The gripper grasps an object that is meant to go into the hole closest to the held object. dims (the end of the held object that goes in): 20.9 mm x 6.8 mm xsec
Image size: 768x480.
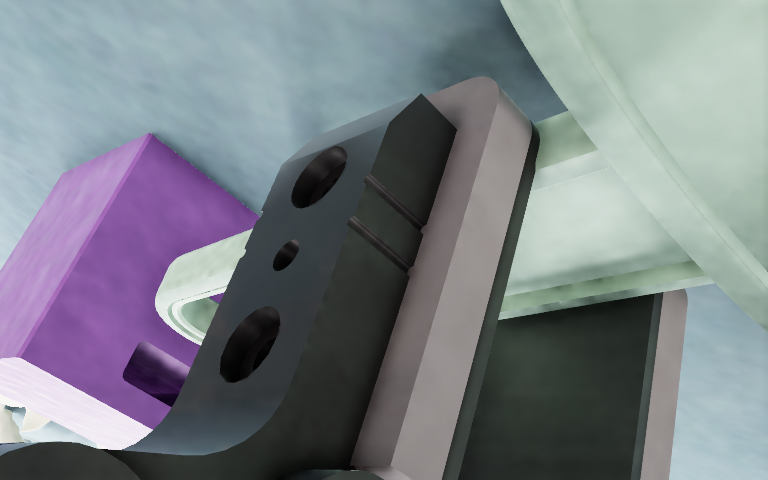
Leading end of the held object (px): (189, 318)
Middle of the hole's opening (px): (181, 387)
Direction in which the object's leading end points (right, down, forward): [-0.71, 0.21, 0.67]
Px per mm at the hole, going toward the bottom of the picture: 5.9
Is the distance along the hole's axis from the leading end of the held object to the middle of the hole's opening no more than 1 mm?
No
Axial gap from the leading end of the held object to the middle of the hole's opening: 0.016 m
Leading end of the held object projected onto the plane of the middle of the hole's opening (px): (140, 324)
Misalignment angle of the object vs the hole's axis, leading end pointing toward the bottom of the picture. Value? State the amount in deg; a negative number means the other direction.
+5
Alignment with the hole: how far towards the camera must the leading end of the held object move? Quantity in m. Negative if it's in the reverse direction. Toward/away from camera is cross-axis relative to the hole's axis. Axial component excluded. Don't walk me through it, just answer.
-0.007
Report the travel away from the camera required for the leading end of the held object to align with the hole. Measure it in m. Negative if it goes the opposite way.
+0.007
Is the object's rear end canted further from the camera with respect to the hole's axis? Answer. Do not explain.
Yes
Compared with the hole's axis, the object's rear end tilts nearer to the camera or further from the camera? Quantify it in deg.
4 deg further
